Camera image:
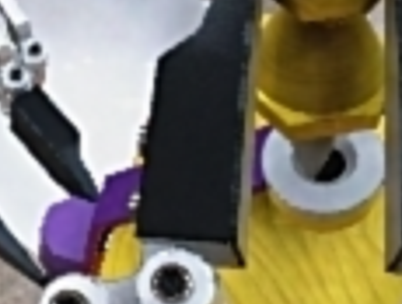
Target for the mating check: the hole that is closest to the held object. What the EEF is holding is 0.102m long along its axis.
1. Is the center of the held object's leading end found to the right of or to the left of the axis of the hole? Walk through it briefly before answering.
Leading end at [310, 172], hole at [324, 157]
Gap along the axis ≈ 0.7 mm
Pushed straight in, it lands at [310, 173]
Its miss has a component of 13.3 px to the left
Scale that way ≈ 4.24 px/mm
Offset = 13.3 / 4.24 = 3.1 mm
=> Left

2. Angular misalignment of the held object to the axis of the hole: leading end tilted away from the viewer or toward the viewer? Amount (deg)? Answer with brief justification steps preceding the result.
If it were straight, the held object would be seen about 31° from end-on
It's seen about 35° from end-on
Its top leans 35 - 31 = 4° away from the viewer, so its leading end points toward the viewer
=> Toward, 4 deg

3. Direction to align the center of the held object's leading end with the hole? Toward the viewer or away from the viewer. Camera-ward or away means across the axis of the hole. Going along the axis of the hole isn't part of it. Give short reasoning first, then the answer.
Leading end at [310, 172], hole at [324, 157]
Gap along the axis ≈ 0.7 mm
Pushed straight in, it lands at [310, 173]
Its miss has a component of 16.3 px toward the viewer
Scale that way ≈ 3.57 px/mm
Offset = 16.3 / 3.57 = 4.6 mm
=> Away

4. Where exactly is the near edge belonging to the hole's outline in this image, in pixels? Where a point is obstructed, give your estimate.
[323, 184]

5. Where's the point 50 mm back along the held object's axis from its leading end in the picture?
[321, 16]

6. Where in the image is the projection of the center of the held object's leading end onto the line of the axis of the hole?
[324, 156]

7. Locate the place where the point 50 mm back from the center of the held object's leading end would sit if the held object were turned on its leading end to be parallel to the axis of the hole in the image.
[315, 29]
